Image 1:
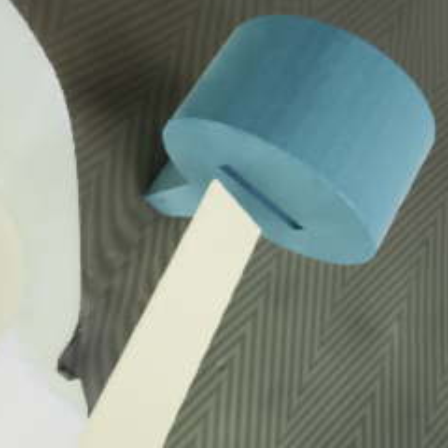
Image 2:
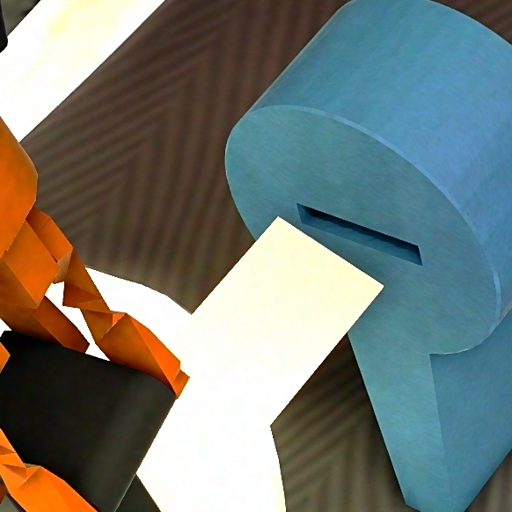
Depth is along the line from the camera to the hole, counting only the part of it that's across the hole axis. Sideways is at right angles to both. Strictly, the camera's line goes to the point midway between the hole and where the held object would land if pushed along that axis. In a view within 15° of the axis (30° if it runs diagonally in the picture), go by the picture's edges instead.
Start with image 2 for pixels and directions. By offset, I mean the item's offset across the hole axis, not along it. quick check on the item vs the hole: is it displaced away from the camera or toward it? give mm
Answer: away from the camera, 3.7 mm
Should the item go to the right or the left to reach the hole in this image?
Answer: The right
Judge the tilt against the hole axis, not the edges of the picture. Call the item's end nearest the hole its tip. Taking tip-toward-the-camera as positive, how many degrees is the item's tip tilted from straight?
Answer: -7 degrees
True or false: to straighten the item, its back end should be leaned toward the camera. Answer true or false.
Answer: false
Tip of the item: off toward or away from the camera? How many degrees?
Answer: Away, 7°
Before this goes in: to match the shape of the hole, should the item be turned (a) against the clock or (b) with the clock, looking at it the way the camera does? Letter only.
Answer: a
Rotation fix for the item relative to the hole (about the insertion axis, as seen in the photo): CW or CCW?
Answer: CCW
